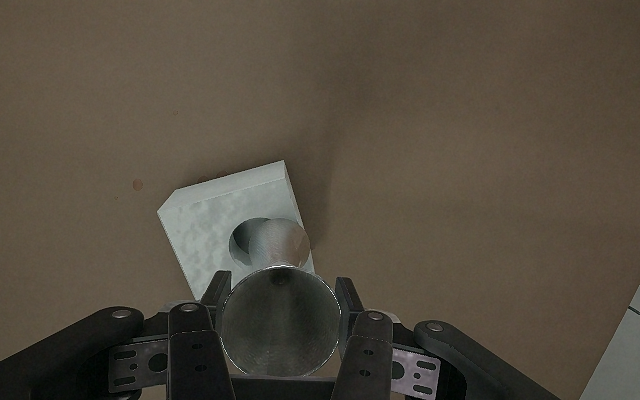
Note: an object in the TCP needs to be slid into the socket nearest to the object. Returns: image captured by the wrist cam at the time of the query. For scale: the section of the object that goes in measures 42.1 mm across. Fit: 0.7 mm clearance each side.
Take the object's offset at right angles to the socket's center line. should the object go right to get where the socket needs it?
no

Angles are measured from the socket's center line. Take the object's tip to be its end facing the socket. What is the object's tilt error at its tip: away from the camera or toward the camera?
The tip is off by 11.5° away from the camera.

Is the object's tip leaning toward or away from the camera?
It's leaning away from the camera.

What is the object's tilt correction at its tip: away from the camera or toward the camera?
The tip needs 11.5° toward the camera.

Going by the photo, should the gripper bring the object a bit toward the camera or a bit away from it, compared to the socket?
A bit away from the camera, 1.5 mm.

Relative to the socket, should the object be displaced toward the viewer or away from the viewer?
Away from the viewer

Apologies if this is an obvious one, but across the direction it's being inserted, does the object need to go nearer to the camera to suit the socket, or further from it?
further
